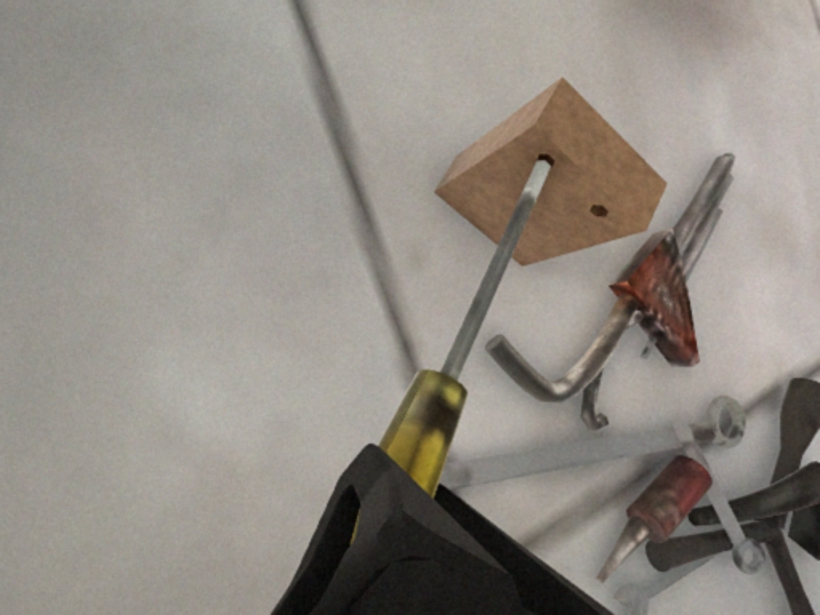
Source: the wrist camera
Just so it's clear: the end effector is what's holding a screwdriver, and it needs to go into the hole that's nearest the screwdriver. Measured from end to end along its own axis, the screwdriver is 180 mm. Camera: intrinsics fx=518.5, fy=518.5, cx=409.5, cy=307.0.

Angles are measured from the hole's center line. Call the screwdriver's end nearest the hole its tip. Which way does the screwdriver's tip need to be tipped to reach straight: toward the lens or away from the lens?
Toward the lens, by 9°.
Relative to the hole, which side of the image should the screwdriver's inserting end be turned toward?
Right
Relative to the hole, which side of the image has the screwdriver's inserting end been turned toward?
Left
